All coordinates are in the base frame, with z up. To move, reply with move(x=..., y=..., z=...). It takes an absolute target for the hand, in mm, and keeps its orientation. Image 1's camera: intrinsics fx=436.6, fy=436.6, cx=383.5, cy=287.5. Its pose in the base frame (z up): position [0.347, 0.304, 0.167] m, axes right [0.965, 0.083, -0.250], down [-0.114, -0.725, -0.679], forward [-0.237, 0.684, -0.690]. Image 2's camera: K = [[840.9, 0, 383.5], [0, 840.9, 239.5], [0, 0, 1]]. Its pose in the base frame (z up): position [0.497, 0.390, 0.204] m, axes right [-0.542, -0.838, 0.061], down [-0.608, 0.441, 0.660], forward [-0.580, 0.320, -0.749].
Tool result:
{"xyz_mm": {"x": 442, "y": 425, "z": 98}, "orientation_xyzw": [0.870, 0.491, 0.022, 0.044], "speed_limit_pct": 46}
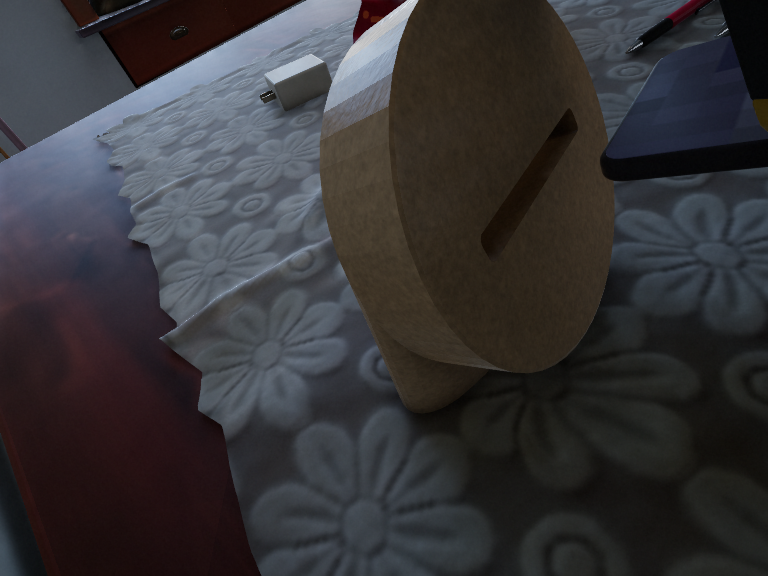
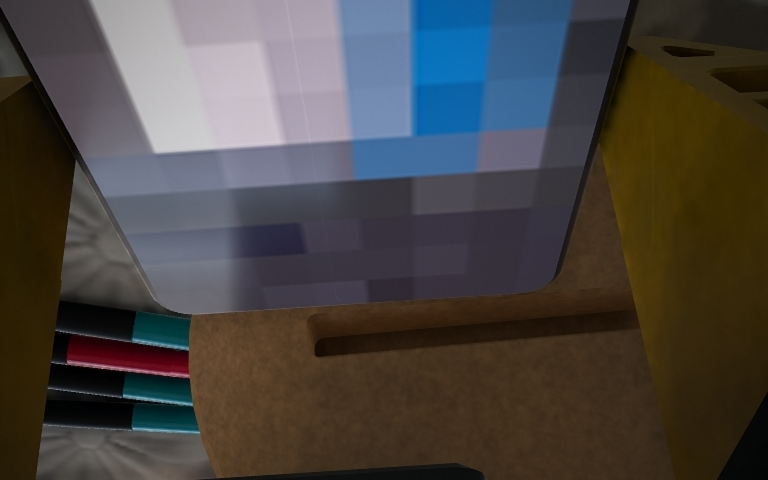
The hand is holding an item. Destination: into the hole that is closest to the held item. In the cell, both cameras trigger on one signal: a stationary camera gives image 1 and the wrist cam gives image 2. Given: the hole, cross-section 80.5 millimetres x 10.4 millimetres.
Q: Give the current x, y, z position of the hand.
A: {"x": 442, "y": 425, "z": 98}
